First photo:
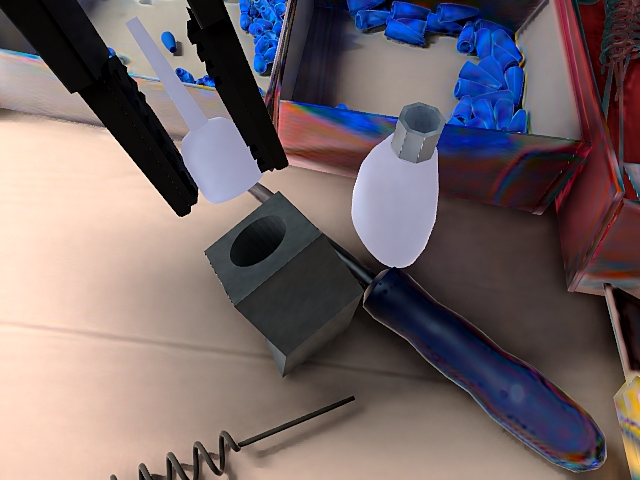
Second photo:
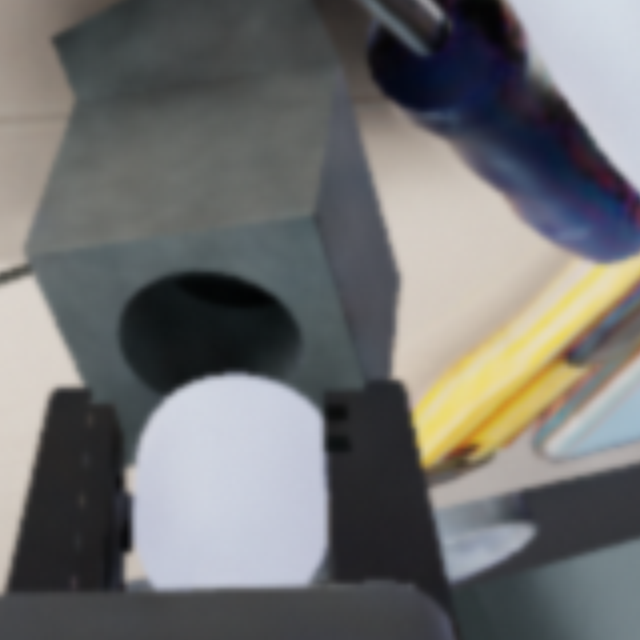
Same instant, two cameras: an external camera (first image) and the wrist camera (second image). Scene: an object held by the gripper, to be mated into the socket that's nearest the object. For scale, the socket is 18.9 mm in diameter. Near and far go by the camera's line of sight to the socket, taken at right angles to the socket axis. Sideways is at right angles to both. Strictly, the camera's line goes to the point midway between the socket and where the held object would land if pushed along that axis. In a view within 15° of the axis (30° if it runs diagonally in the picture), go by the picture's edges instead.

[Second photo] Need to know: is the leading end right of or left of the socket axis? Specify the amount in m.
right, 0.0047 m
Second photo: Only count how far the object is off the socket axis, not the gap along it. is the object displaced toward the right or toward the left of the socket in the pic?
toward the right
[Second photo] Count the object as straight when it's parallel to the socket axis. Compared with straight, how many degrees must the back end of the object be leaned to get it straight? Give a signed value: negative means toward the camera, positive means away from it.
+9°
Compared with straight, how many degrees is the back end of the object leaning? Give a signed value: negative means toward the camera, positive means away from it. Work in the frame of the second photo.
-9°
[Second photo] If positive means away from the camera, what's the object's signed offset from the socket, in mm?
-3.3 mm
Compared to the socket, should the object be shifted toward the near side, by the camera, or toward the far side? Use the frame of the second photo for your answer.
Toward the far side, 3.3 mm.
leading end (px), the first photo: (236, 183)
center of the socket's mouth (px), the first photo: (257, 240)
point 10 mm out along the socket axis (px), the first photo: (237, 216)
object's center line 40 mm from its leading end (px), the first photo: (144, 40)
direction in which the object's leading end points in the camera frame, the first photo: [0.44, 0.75, 0.50]
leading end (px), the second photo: (238, 453)
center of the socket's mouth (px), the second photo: (210, 344)
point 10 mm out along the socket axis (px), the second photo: (196, 412)
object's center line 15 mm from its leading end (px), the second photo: (227, 559)
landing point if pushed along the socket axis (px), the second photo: (261, 329)
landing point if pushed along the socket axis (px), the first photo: (271, 226)
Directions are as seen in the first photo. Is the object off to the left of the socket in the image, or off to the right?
It's off to the right.
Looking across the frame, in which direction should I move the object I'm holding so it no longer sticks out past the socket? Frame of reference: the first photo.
To the left.
